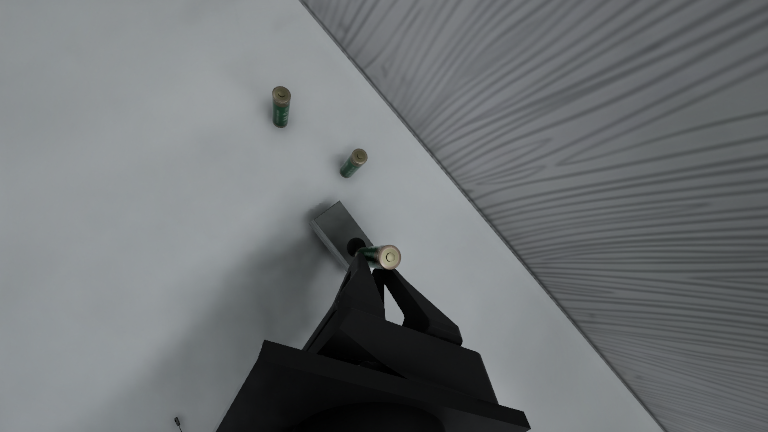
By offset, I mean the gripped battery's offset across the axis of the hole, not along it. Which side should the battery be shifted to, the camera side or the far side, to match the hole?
The far side, 6 mm.
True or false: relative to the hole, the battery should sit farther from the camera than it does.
True
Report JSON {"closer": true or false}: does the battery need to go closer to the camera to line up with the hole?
{"closer": false}
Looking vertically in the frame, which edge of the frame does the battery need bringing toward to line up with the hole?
The top edge
